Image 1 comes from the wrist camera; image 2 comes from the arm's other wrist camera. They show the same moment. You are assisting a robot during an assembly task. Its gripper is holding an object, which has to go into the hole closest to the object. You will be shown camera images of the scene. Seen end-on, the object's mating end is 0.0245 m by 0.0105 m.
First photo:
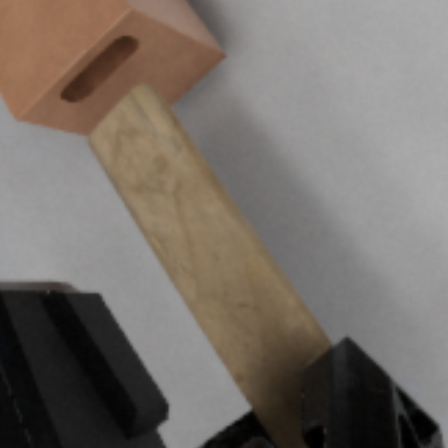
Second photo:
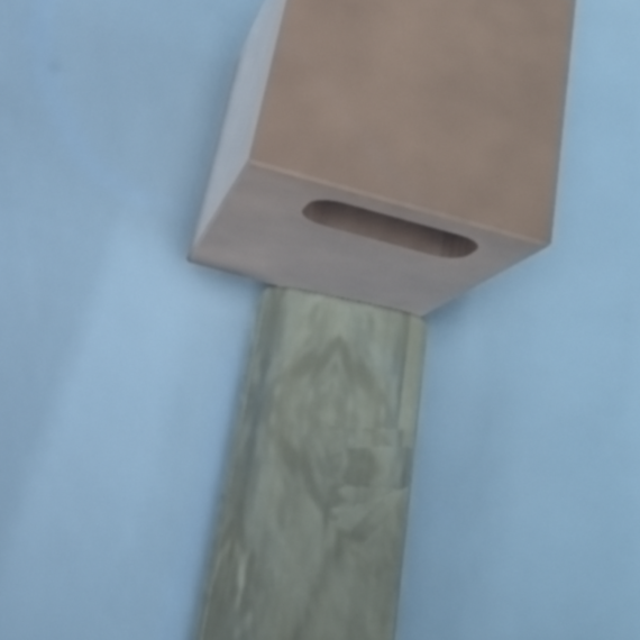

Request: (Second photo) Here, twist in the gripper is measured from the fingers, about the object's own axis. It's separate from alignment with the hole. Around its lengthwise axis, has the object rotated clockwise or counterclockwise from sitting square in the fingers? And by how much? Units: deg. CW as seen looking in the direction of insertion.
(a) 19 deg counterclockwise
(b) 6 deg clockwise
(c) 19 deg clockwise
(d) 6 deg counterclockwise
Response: d
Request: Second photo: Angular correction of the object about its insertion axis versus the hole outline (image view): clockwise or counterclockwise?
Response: clockwise
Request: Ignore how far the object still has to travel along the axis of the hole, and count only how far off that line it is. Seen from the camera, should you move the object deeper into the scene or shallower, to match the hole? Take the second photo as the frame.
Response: Shallower
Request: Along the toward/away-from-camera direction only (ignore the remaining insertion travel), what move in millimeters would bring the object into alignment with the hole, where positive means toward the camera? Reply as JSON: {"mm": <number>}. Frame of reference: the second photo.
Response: {"mm": 3.3}
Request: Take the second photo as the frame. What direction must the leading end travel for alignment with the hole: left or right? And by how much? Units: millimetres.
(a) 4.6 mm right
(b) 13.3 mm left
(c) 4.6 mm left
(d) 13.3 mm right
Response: a
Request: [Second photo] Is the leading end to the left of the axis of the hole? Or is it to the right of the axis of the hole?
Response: Left
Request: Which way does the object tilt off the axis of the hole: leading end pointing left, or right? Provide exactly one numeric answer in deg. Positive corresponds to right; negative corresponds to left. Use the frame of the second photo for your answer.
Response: -2
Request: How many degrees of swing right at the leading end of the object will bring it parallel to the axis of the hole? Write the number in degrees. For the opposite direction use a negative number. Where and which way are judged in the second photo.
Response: 2
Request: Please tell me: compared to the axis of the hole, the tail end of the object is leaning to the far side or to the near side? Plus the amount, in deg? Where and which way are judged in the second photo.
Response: Near side, 4 deg
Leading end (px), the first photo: [120, 113]
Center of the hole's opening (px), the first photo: [99, 69]
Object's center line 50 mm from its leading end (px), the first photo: [216, 263]
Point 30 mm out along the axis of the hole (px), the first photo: [157, 156]
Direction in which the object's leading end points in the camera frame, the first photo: [-0.51, -0.73, 0.45]
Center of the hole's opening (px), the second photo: [389, 229]
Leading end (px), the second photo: [343, 307]
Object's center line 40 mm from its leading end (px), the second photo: [298, 611]
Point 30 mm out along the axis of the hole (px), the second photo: [353, 441]
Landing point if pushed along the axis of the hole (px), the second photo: [357, 231]
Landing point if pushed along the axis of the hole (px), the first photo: [99, 81]
